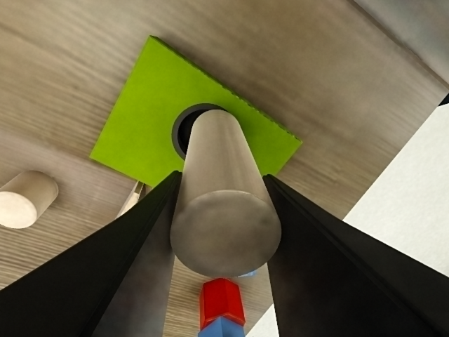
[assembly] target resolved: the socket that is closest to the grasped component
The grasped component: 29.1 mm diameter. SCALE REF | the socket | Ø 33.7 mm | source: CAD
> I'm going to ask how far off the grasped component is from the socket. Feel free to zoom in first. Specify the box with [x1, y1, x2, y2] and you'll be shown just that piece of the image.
[80, 40, 340, 300]
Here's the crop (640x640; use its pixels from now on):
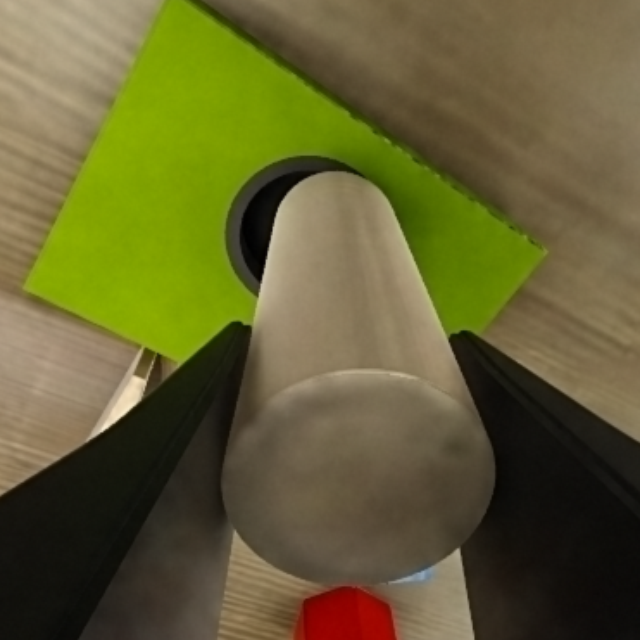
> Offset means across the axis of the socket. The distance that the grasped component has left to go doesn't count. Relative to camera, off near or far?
Near
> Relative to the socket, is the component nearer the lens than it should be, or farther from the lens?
Nearer
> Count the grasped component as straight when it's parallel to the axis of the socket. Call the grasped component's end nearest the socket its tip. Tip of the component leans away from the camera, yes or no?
Yes
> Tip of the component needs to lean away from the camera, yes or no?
No
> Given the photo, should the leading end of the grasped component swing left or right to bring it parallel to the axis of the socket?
Left
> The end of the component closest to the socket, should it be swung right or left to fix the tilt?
It should be swung left.
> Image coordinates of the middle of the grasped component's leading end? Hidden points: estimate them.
(335, 232)
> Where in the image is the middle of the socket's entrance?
(309, 239)
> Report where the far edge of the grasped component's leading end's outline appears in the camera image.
(346, 287)
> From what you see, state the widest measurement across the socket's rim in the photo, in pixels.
137 px
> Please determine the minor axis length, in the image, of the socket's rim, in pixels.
130 px
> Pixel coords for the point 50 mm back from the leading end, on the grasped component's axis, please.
(344, 326)
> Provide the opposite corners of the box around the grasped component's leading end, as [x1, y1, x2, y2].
[274, 170, 396, 288]
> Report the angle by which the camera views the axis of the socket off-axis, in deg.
19 degrees
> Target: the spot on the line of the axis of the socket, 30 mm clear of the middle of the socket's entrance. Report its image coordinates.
(316, 288)
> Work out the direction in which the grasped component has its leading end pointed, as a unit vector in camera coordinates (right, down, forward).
[-0.06, -0.43, 0.90]
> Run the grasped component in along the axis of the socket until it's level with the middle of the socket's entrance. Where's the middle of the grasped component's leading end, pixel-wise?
(333, 226)
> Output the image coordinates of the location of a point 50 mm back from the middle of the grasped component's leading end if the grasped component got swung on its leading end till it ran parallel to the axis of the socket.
(361, 330)
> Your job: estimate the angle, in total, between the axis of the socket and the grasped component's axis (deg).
3 degrees
